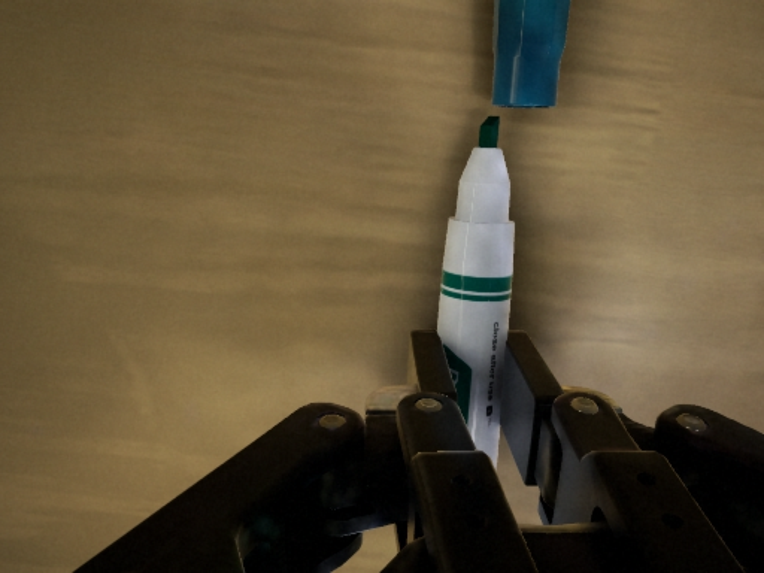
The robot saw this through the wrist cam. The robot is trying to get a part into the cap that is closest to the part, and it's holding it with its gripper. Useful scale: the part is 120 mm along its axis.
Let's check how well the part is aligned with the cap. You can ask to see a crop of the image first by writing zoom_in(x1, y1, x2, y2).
zoom_in(410, 10, 630, 230)
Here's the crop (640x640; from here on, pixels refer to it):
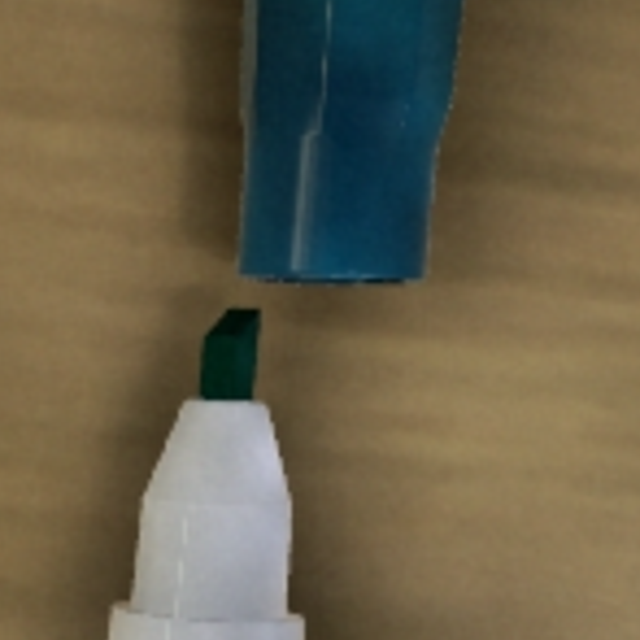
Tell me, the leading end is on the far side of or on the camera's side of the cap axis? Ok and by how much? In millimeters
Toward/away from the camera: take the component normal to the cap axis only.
Can't tell exactly from this view: somewhere between 9.0 mm to the camera's side and 19.0 mm to the far side. I'd look again from closer, or from another side.
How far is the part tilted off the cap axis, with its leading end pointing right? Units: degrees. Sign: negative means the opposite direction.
1
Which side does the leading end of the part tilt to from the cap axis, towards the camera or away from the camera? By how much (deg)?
away, 1 degree
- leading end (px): [238, 306]
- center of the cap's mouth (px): [330, 280]
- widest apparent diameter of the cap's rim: 168 px
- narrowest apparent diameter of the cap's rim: 8 px
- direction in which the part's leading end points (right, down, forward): [0.05, -0.98, -0.20]
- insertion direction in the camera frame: [0.03, -0.97, -0.22]
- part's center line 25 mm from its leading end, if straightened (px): [216, 616]
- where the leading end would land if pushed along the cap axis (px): [240, 279]
